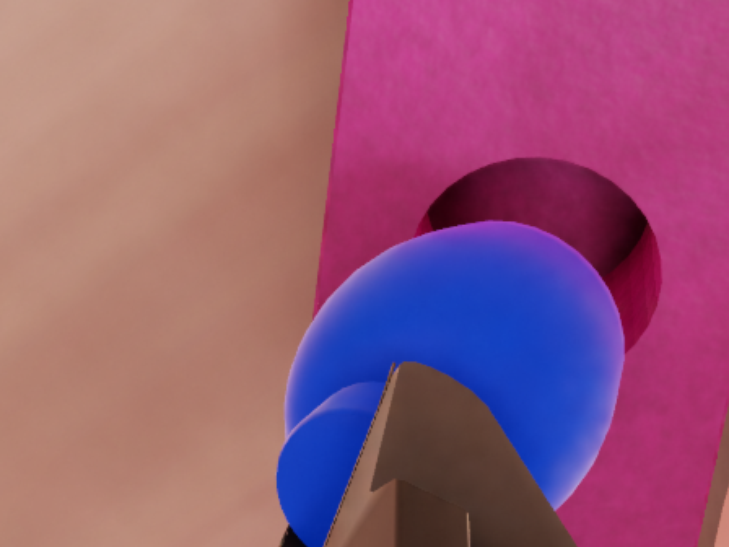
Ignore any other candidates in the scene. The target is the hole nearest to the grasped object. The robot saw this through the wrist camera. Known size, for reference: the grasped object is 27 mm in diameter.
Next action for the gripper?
Swing the grasped object's back end 15.4° right and 7.6° away from the camera, pivoting on its leading end. Move the grasped object 2 mm right and 6 mm away from the camera. Then slide it straight in.
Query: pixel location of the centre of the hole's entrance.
[533, 275]
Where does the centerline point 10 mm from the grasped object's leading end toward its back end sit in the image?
[475, 367]
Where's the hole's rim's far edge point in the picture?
[526, 387]
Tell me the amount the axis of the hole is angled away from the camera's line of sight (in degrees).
24.5°
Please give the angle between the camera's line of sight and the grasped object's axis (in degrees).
24.3°
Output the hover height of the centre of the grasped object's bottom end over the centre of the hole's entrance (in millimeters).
27 mm
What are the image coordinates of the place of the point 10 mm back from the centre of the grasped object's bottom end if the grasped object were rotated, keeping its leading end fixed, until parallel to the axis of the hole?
[504, 384]
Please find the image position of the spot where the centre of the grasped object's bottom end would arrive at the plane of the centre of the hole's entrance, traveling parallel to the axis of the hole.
[516, 224]
